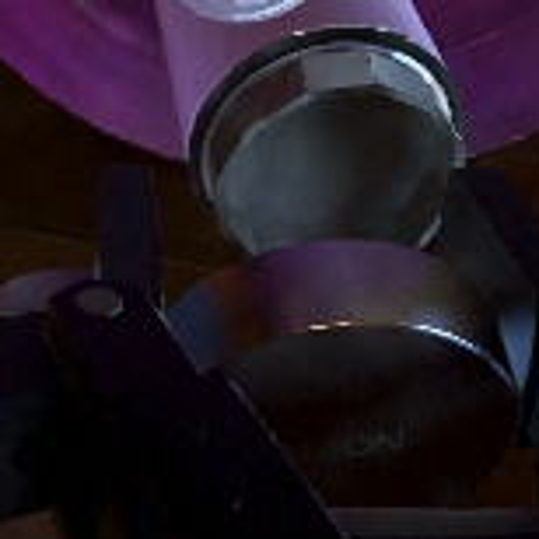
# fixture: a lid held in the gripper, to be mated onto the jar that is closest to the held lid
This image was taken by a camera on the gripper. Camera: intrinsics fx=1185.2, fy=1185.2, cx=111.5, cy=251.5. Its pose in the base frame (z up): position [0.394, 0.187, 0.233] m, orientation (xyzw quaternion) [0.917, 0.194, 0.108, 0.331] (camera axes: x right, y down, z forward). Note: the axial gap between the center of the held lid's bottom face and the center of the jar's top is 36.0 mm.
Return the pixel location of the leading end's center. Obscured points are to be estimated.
[318, 362]
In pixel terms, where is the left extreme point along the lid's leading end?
[152, 400]
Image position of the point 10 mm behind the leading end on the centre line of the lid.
[330, 427]
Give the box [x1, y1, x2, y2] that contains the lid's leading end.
[144, 238, 495, 462]
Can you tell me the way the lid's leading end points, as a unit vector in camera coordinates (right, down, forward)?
[-0.02, -0.71, 0.70]
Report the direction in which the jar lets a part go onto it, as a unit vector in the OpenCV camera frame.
[-0.07, -0.65, 0.76]
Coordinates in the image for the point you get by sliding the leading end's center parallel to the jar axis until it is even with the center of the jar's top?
[269, 186]
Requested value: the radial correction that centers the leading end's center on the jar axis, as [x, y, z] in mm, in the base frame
[10.4, 3.3, 0.0]
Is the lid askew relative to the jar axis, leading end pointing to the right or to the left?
right
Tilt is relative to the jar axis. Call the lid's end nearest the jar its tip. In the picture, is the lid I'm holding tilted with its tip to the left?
No
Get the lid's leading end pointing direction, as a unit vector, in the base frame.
[0.01, 0.10, -1.00]
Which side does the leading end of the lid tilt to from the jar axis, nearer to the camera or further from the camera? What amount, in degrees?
nearer, 3.6 degrees
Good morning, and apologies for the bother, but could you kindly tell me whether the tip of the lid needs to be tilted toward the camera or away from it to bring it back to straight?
Away
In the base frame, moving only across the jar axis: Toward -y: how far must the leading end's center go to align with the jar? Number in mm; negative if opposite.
-3
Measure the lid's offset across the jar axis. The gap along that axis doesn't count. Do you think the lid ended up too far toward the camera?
Yes
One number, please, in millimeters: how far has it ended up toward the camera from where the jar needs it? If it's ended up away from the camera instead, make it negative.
+5 mm
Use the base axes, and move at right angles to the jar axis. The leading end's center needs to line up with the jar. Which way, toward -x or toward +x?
+x
